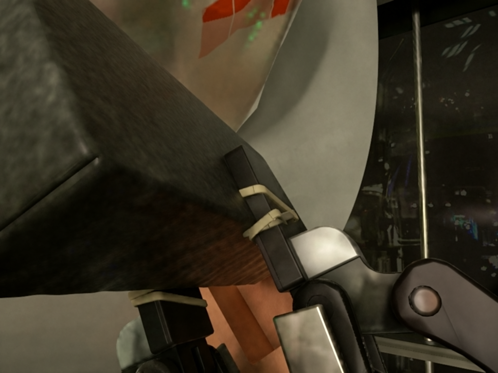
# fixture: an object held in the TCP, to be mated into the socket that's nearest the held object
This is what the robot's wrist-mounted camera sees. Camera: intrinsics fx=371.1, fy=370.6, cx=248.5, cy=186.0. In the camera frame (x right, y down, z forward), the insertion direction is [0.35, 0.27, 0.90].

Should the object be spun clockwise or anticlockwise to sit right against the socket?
anticlockwise

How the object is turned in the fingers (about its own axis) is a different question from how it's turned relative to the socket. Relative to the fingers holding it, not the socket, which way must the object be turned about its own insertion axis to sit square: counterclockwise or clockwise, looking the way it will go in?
Clockwise

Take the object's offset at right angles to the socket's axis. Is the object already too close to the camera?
Yes

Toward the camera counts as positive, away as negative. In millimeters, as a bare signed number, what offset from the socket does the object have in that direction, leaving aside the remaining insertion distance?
1

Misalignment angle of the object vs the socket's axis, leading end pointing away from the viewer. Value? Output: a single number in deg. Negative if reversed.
0.4

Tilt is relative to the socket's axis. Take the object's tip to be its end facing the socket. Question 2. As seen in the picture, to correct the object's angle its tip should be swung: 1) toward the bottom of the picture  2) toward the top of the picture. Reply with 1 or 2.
1
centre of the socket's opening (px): [250, 296]
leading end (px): [260, 218]
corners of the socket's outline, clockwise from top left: [199, 272], [250, 233], [309, 324], [251, 366]
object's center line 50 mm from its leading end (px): [209, 196]
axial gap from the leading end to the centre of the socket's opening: 17 mm
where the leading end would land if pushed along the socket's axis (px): [271, 225]
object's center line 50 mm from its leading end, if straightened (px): [209, 189]
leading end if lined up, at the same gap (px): [237, 297]
